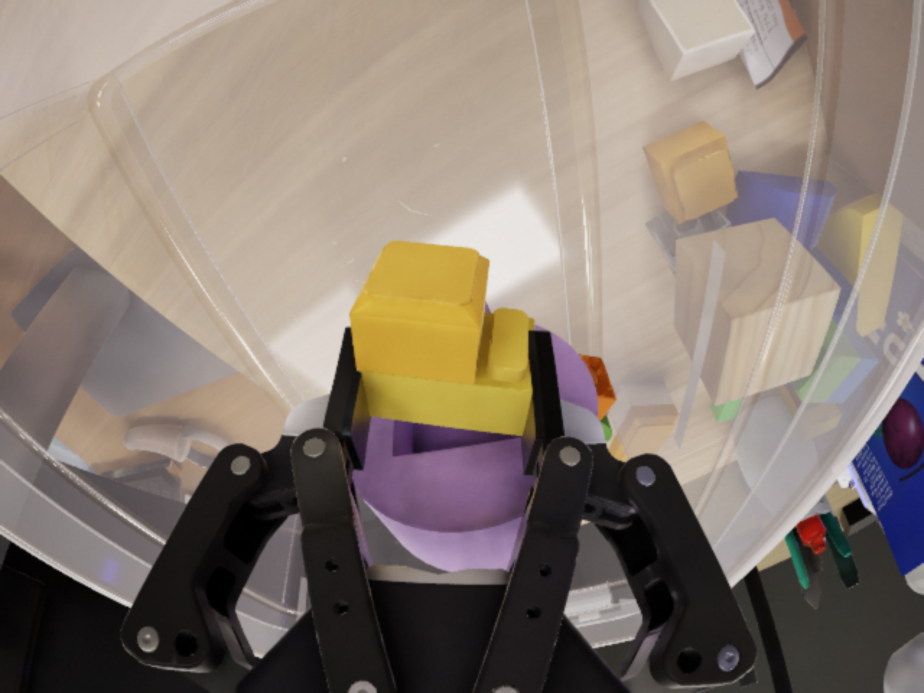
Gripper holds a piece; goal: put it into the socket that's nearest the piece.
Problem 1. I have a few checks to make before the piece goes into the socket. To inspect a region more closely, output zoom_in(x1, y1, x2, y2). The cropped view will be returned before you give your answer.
zoom_in(260, 270, 650, 660)
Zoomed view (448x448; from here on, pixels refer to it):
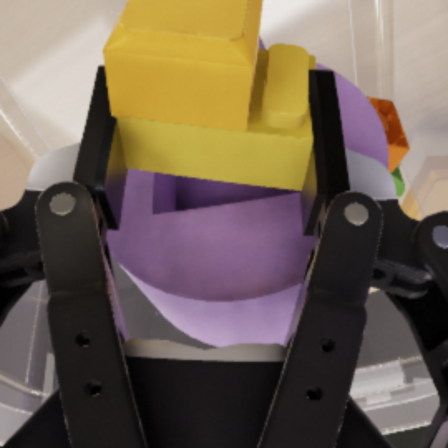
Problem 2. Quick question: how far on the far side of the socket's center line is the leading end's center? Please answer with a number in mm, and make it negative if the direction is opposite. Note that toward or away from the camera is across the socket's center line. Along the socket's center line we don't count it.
-6.5
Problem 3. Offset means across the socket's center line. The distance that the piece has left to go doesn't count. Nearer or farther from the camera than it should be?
nearer
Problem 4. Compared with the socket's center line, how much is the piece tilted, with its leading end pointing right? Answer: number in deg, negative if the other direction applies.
-15
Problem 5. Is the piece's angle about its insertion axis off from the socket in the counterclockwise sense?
No.
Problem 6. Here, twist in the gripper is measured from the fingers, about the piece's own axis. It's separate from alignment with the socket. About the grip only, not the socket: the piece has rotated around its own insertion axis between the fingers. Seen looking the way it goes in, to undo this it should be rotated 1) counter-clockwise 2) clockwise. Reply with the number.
1
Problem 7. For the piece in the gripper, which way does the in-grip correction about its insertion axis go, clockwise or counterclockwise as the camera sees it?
counterclockwise
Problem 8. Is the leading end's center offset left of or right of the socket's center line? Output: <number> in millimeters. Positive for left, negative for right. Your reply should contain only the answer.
2.1
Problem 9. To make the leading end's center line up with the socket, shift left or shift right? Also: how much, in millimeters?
right, 2.1 mm
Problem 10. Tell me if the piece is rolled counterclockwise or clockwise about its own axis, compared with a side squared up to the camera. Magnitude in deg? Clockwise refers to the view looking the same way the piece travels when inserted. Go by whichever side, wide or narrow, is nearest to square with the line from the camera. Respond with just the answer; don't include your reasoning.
clockwise, 5 degrees
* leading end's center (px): (218, 135)
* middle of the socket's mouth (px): (232, 156)
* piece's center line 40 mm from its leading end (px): (225, 12)
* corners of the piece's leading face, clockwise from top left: (146, 87), (305, 106), (303, 191), (118, 167)
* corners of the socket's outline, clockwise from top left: (156, 127), (305, 101), (322, 188), (152, 214)
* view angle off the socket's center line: 39 degrees
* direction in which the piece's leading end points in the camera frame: [-0.06, 0.75, 0.66]
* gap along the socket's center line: 18.5 mm
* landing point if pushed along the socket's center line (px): (231, 174)
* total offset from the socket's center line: 6.8 mm
